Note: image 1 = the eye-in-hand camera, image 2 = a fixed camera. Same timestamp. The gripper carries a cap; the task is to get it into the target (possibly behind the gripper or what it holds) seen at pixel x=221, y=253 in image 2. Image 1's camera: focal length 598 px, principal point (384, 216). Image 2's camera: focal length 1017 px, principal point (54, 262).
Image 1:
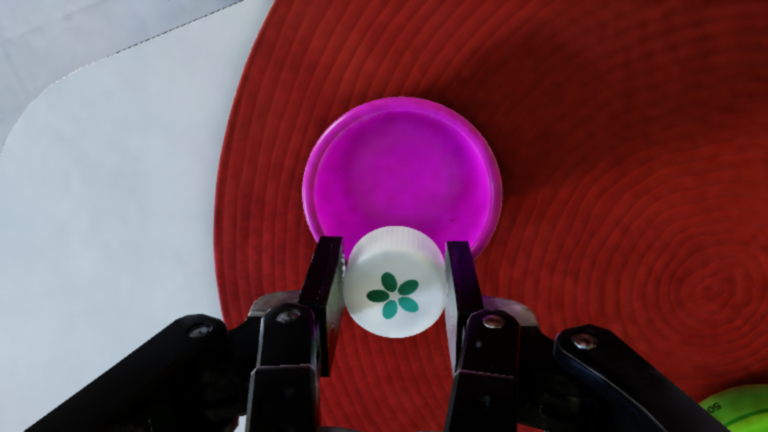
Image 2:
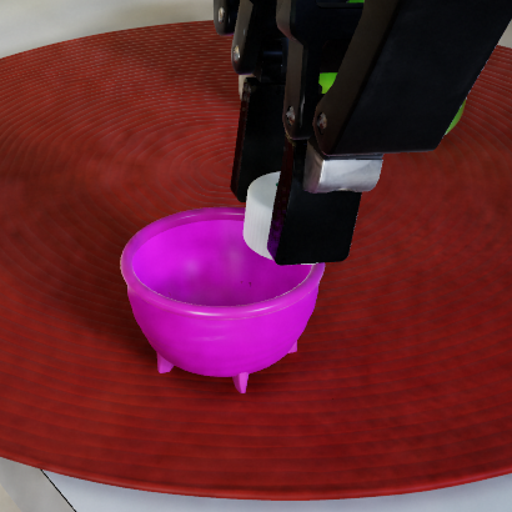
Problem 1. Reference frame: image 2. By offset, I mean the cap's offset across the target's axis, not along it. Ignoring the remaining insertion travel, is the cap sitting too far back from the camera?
Yes.
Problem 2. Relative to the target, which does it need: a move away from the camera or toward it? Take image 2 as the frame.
toward
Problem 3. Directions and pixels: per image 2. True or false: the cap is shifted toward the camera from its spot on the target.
False
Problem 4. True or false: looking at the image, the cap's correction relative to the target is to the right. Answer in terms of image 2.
False
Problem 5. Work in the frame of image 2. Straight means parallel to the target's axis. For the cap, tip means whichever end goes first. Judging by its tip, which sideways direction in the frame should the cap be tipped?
Right
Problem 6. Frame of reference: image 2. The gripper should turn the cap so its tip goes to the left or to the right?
So the tip goes to the right.
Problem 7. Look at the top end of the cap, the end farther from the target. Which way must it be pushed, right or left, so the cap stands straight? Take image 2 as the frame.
Left
